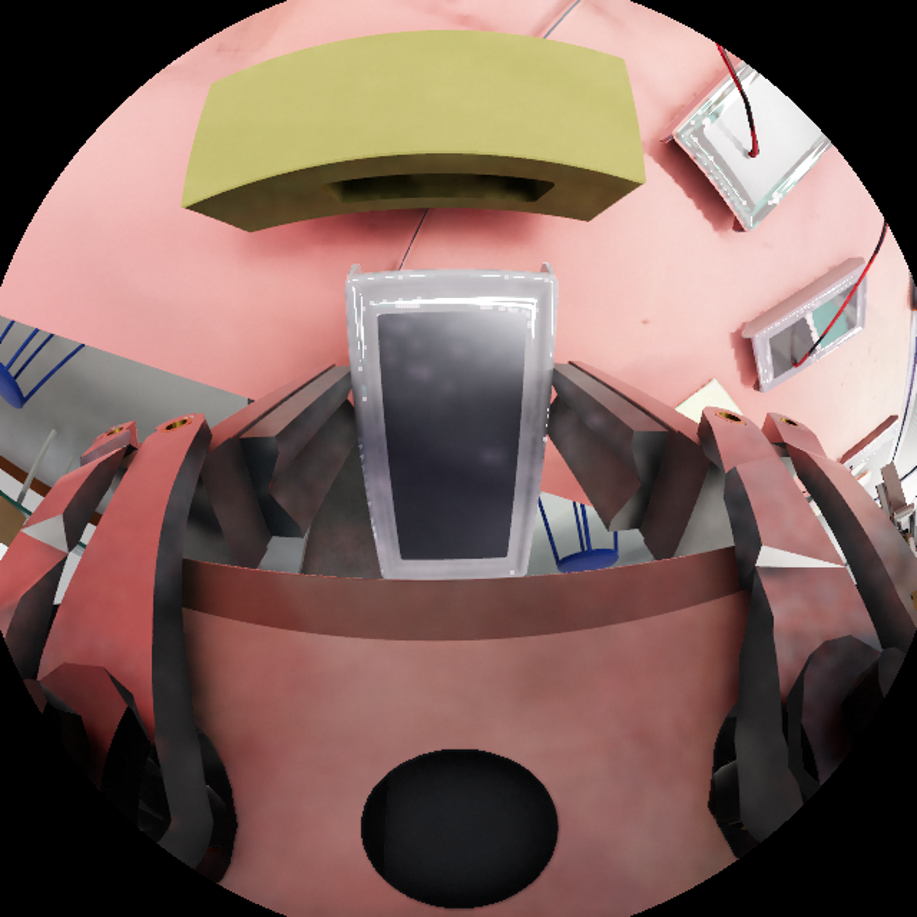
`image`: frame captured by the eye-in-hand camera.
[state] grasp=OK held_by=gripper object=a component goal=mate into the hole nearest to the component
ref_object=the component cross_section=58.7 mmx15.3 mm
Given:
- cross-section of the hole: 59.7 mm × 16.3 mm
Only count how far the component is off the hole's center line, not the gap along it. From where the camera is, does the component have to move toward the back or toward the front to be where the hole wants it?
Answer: front

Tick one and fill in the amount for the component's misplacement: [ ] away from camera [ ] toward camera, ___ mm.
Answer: Away from camera, 8.3 mm

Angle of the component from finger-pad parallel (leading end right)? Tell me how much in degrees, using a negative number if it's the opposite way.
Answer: 0

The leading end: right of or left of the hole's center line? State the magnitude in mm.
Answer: Right, 4.6 mm

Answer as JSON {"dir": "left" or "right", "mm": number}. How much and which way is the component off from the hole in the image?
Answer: {"dir": "right", "mm": 4.6}

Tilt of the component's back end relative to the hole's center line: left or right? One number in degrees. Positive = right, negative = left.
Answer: 1

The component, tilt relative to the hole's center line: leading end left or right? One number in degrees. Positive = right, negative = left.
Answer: -1

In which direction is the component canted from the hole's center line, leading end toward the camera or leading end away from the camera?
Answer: Toward

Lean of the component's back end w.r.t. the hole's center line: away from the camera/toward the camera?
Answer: Away
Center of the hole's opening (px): (436,186)
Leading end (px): (451,258)
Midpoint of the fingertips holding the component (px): (452,390)
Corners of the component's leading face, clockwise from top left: (351,263), (551,262), (547,264), (355,264)
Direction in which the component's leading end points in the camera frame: [0.00, -0.89, -0.45]

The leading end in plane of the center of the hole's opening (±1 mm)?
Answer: No
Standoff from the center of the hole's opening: 19.5 mm
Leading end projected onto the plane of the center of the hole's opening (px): (452,197)
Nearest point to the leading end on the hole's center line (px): (434,251)
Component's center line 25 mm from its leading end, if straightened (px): (450,343)
